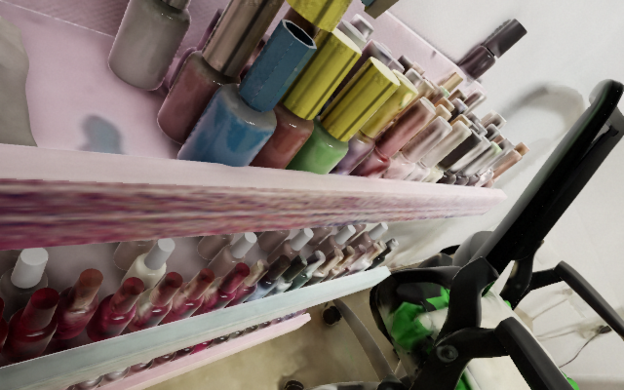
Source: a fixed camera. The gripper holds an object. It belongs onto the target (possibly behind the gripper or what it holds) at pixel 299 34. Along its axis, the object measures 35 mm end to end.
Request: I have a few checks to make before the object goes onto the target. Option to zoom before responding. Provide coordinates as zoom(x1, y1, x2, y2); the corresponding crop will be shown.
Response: zoom(250, 0, 350, 100)
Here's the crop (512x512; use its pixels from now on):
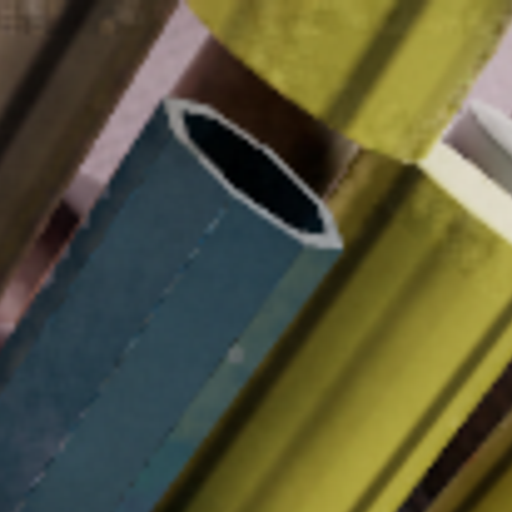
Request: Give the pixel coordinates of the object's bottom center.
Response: (299, 66)
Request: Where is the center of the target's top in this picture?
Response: (255, 173)
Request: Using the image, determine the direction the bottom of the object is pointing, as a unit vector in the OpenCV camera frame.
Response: [-0.55, 0.64, 0.53]
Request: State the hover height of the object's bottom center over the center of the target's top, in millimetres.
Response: 8.2 mm
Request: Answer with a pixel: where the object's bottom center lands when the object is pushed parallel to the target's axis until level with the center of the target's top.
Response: (231, 167)
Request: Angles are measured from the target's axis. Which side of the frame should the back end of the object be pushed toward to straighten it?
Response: Right
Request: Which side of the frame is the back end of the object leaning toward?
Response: Left
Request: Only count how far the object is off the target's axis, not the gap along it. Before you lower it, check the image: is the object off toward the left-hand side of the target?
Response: Yes
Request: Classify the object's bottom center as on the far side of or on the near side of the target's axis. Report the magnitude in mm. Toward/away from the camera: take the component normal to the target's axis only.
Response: Near side, 2.9 mm
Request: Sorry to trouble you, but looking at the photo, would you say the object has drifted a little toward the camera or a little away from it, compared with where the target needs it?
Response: toward
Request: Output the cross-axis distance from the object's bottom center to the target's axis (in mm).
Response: 3.3 mm
